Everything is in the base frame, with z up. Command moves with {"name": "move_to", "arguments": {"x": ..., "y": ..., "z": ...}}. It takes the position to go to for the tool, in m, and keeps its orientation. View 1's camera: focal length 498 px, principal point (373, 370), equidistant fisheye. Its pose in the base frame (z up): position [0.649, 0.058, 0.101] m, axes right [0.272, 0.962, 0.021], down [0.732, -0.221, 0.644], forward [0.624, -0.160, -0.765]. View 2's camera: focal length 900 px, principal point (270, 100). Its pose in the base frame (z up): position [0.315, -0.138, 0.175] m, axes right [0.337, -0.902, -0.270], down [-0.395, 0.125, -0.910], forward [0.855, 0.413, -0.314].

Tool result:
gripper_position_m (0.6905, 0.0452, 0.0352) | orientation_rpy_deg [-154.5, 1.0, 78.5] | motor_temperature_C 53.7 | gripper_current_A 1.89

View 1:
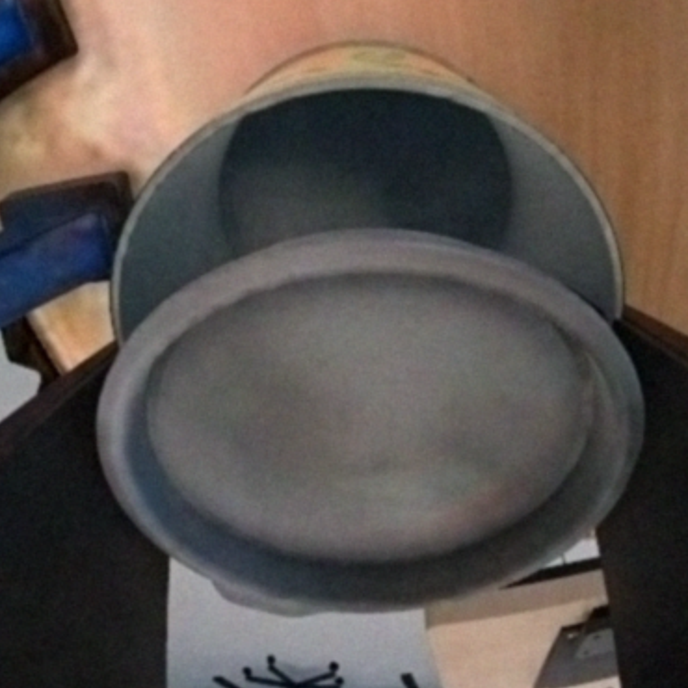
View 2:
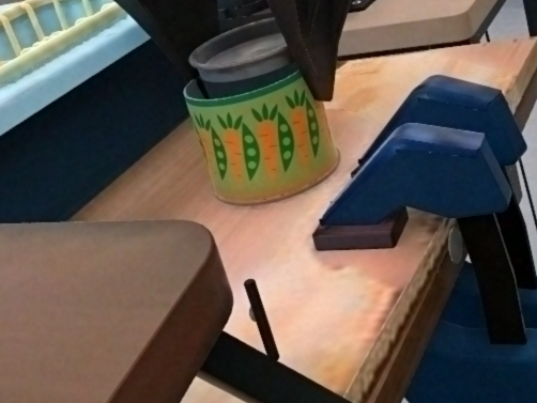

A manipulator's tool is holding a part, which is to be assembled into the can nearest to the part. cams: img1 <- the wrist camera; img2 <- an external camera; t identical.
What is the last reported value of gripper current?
1.89 A

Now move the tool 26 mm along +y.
{"name": "move_to", "arguments": {"x": 0.6905, "y": 0.0712, "z": 0.0352}}
